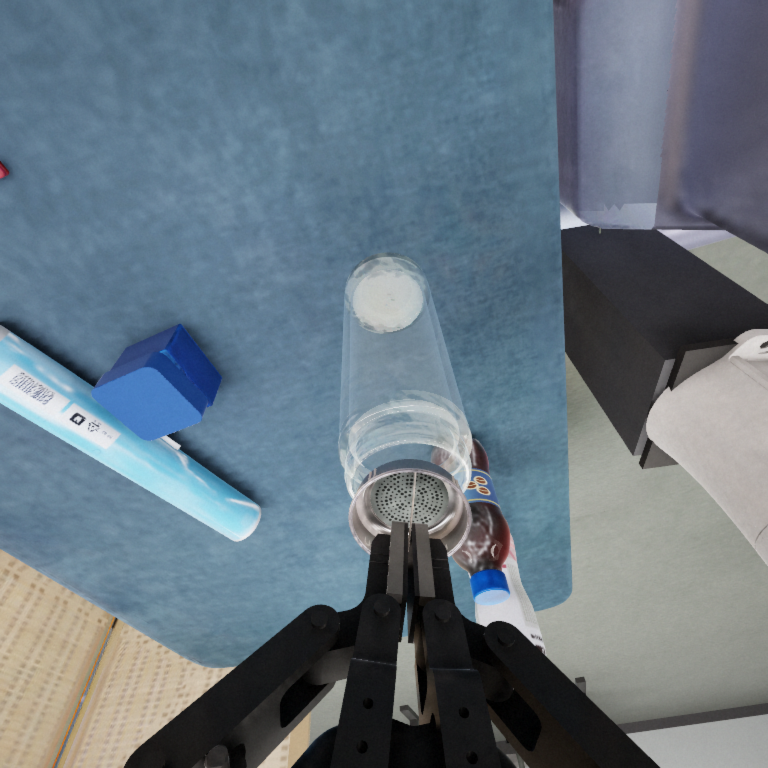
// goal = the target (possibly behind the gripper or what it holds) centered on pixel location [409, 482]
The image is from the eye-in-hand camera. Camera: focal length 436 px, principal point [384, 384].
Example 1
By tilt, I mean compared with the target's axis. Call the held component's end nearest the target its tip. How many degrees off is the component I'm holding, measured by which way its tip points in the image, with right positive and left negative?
3°
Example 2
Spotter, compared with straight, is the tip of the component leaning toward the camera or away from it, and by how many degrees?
Away from the camera, 17°
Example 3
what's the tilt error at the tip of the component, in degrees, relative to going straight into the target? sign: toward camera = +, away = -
-17°
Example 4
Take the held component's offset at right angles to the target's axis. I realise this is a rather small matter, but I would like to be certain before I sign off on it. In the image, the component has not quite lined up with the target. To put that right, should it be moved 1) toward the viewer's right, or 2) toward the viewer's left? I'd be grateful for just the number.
1
